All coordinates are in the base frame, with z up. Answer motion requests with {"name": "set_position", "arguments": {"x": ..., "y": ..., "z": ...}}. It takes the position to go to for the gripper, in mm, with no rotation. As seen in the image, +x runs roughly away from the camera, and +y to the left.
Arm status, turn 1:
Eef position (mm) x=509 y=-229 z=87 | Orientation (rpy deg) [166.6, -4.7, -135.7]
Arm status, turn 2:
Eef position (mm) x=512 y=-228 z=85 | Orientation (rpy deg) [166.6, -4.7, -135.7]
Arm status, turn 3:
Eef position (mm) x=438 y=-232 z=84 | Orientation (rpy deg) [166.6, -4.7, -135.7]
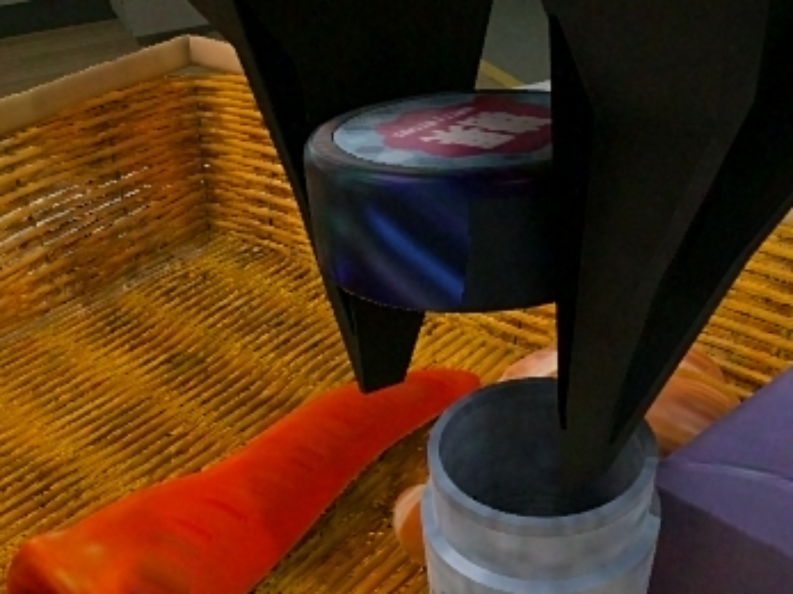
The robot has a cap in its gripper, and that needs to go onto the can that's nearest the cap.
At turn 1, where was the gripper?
x=509 y=-229 z=87

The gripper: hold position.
{"name": "set_position", "arguments": {"x": 438, "y": -232, "z": 84}}
